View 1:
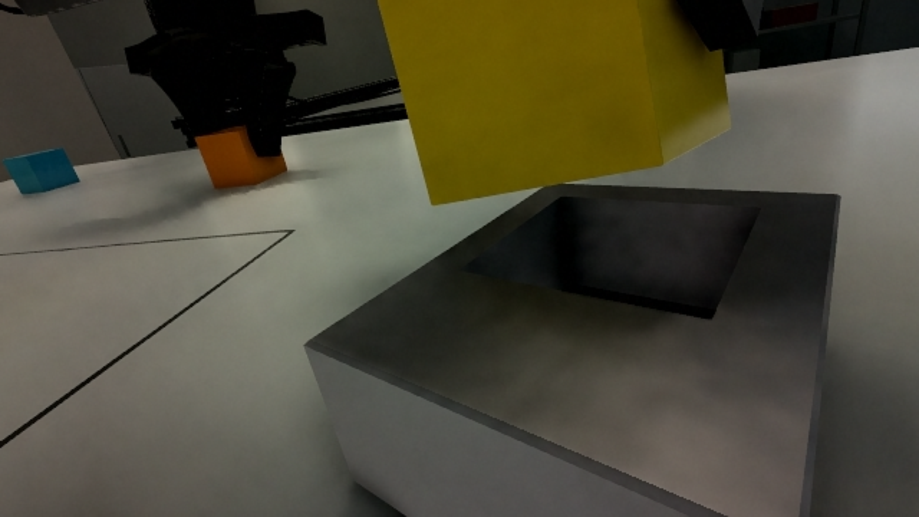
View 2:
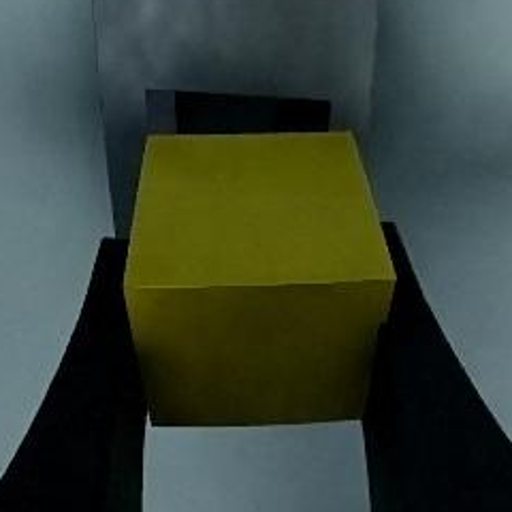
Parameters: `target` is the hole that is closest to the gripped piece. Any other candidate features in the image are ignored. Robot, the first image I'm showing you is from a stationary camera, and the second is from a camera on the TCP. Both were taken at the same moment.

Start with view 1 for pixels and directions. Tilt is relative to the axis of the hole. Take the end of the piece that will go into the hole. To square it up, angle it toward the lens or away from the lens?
Away from the lens

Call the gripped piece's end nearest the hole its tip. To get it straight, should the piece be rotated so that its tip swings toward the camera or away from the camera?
Away from the camera

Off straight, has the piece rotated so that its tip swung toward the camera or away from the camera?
Toward the camera

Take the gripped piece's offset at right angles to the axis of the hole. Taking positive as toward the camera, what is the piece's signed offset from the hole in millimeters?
-2.6 mm

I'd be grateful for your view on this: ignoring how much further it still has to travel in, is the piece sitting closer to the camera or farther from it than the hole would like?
farther

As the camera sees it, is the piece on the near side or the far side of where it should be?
the far side

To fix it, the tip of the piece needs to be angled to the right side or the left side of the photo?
It needs to be angled to the left side.

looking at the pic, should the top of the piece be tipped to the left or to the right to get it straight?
right

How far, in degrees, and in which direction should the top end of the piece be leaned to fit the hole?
8° to the right

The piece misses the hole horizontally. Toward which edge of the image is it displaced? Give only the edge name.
left

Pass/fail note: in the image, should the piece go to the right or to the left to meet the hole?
To the right
